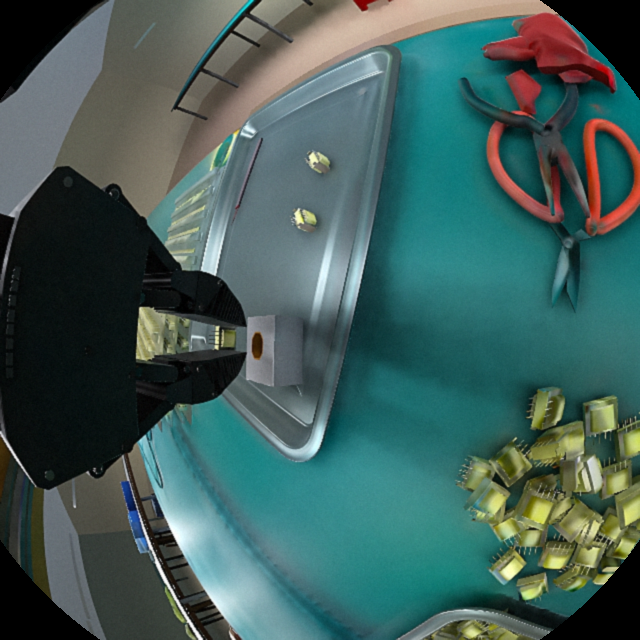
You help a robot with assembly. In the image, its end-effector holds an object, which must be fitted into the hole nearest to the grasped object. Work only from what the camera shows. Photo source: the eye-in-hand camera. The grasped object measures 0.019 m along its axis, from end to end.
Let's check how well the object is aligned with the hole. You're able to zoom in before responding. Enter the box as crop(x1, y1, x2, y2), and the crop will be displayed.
crop(200, 290, 300, 390)
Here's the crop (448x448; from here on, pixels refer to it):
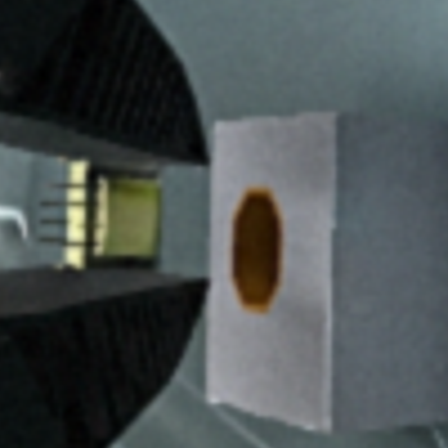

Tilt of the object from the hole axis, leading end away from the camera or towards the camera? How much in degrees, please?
1.3 degrees away

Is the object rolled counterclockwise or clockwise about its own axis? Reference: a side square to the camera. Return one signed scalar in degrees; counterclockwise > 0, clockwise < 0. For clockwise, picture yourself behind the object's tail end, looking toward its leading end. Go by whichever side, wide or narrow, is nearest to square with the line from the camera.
-0.1

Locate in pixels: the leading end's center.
[153, 218]

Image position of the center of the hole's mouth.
[255, 249]

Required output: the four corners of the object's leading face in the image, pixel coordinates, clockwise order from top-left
[146, 165], [165, 165], [161, 272], [142, 270]

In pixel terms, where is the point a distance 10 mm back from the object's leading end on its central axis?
[100, 215]

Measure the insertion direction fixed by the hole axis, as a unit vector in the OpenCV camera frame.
[0.70, 0.07, 0.71]

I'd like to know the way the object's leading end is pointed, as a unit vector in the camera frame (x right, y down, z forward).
[0.68, 0.08, 0.72]

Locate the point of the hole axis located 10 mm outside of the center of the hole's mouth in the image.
[206, 248]

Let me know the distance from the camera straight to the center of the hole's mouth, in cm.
21.2 cm

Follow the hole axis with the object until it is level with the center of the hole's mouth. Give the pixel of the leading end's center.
[254, 222]

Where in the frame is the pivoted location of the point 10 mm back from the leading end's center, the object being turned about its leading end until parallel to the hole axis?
[99, 216]
